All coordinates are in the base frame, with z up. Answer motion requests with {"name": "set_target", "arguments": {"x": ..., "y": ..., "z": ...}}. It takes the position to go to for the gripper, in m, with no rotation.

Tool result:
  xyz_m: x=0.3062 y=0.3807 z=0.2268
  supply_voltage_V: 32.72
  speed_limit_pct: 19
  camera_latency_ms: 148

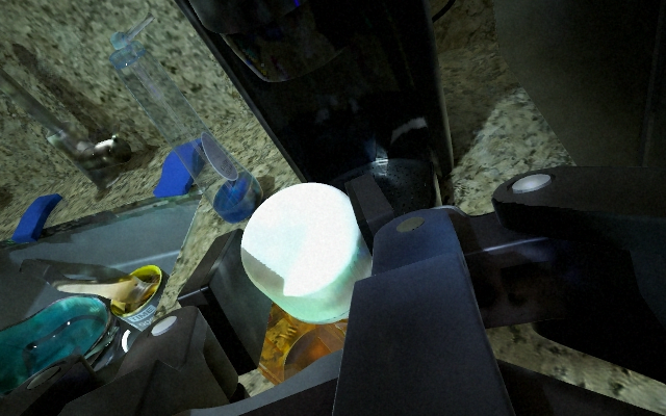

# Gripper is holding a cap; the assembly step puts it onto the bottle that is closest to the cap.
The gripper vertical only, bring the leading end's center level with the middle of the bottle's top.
{"name": "set_target", "arguments": {"x": 0.3062, "y": 0.3807, "z": 0.2167}}
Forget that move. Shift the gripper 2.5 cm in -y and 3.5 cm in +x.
{"name": "set_target", "arguments": {"x": 0.3412, "y": 0.3557, "z": 0.2268}}
